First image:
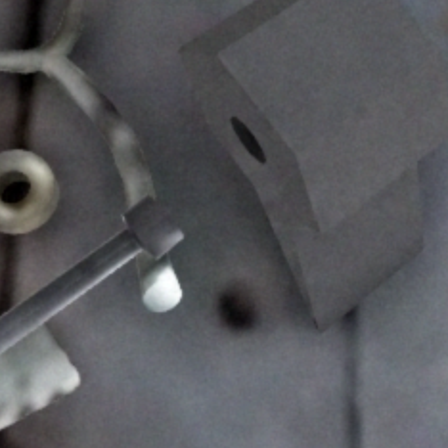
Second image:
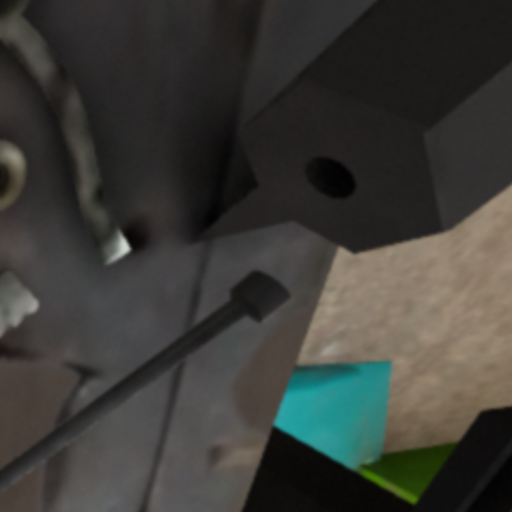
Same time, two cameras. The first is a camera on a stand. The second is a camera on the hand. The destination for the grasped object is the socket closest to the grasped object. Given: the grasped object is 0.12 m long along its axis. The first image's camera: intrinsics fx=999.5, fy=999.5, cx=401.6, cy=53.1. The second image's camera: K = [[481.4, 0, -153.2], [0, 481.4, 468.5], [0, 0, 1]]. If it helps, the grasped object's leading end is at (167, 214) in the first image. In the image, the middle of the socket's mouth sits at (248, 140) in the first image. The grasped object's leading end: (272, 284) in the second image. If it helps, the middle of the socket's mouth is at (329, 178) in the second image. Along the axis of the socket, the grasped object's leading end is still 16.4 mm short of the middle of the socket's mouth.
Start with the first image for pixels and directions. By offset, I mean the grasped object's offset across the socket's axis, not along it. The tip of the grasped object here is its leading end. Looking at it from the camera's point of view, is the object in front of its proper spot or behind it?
front
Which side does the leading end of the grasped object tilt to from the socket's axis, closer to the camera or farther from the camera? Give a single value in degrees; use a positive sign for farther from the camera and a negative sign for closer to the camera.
-4
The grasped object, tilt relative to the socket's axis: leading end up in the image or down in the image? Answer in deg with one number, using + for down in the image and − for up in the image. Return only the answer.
-1
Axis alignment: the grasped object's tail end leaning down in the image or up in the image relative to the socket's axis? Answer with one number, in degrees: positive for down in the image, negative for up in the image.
+1
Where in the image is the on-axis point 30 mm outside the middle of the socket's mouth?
(66, 266)
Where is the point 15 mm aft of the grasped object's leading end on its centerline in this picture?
(68, 286)
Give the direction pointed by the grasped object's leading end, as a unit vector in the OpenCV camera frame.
[0.76, -0.56, 0.33]
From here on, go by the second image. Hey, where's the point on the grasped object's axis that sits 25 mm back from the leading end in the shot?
(132, 387)
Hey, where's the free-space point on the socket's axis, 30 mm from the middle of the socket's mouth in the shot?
(162, 320)
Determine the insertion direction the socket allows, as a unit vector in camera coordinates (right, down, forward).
[0.67, -0.65, -0.34]
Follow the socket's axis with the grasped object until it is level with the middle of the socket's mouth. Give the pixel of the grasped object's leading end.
(377, 199)
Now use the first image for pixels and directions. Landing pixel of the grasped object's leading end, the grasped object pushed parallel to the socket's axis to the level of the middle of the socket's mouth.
(266, 144)
